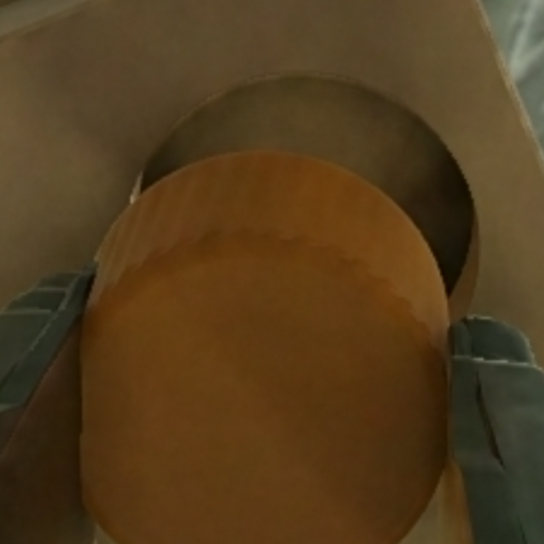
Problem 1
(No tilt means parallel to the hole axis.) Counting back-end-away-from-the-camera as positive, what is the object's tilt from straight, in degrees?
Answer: 5 degrees
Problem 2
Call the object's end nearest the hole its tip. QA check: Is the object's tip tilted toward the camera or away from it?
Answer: The tip is tilted 5° toward the camera.
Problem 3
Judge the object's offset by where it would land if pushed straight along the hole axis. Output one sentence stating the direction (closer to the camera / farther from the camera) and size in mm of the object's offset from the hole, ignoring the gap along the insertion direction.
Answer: The object is 2.9 mm farther from the camera.
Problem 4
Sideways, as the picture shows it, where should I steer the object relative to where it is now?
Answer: Further right
